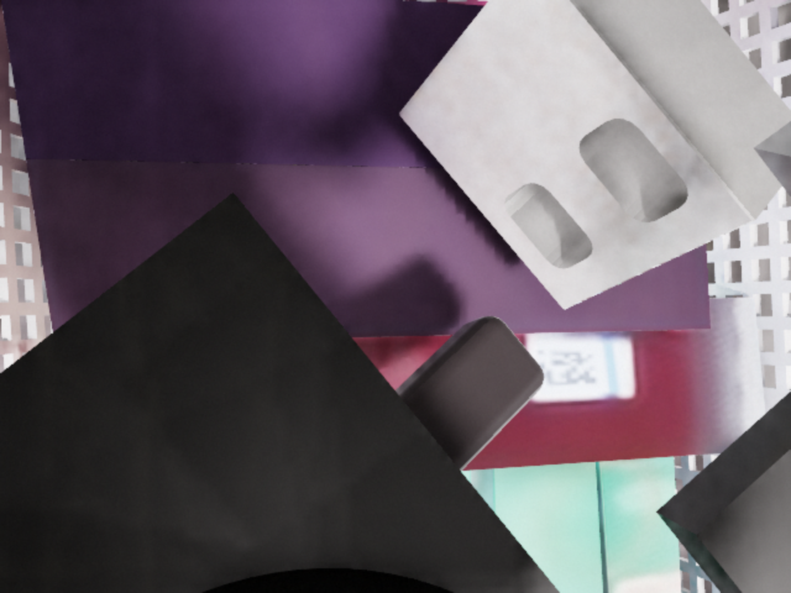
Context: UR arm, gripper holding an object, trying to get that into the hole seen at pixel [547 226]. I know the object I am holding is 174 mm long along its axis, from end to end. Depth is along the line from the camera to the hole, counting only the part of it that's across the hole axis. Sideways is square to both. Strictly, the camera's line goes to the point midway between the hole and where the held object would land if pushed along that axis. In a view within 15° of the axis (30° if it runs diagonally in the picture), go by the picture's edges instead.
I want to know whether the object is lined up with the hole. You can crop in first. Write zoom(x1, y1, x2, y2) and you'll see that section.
zoom(260, 90, 700, 530)
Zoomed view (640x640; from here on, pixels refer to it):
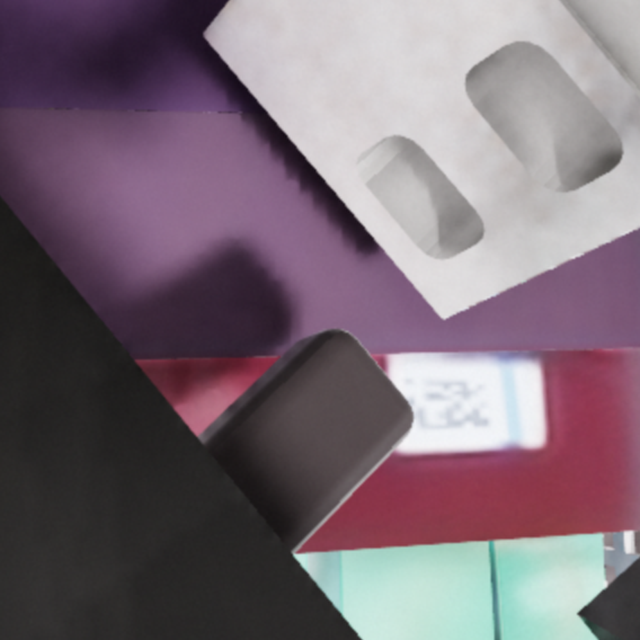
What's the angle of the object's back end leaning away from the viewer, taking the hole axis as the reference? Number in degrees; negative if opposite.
1.9
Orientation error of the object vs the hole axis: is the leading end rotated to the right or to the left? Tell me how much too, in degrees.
right, 1.7 deg
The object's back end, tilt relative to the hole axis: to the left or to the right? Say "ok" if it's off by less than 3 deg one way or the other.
ok
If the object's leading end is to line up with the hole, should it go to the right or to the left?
left
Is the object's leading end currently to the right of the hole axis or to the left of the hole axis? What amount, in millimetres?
right, 15 mm
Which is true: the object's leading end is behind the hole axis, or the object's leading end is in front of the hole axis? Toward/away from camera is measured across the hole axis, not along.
behind
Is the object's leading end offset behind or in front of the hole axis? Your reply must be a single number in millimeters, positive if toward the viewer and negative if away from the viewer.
-17
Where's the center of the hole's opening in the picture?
(418, 197)
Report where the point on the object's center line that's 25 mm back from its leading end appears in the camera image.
(274, 464)
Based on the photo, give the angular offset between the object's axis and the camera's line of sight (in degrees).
58.9 deg
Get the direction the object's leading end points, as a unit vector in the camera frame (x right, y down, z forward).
[0.68, -0.57, 0.46]
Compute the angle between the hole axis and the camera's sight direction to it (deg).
48.9 deg
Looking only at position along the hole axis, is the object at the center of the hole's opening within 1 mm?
no
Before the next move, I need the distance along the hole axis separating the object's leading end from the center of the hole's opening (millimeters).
23 mm
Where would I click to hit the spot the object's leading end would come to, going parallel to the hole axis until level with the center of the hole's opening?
(437, 297)
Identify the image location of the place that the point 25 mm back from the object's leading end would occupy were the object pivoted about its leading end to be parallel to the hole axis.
(279, 466)
